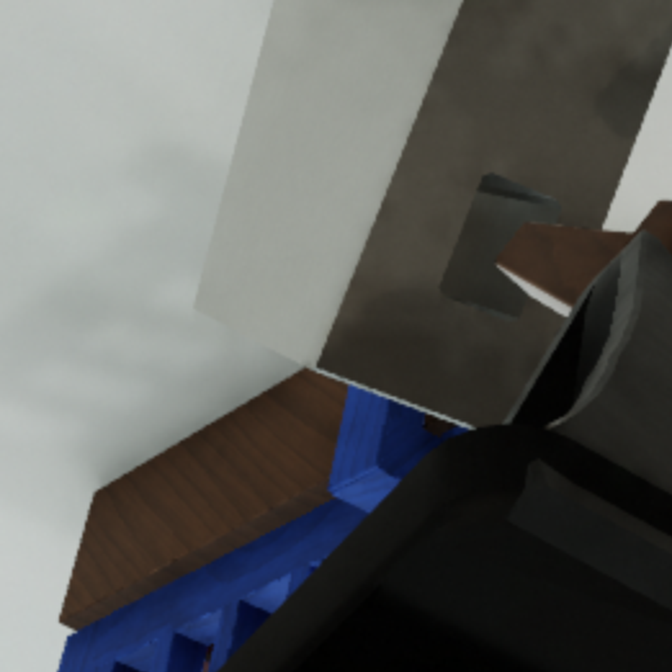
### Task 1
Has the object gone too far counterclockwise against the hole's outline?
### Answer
No
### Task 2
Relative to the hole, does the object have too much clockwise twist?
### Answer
Yes.
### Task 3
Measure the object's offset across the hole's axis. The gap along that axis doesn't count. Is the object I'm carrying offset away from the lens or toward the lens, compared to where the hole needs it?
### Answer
It's offset toward the lens.
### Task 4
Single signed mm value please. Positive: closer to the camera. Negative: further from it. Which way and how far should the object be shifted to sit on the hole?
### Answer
-3.5
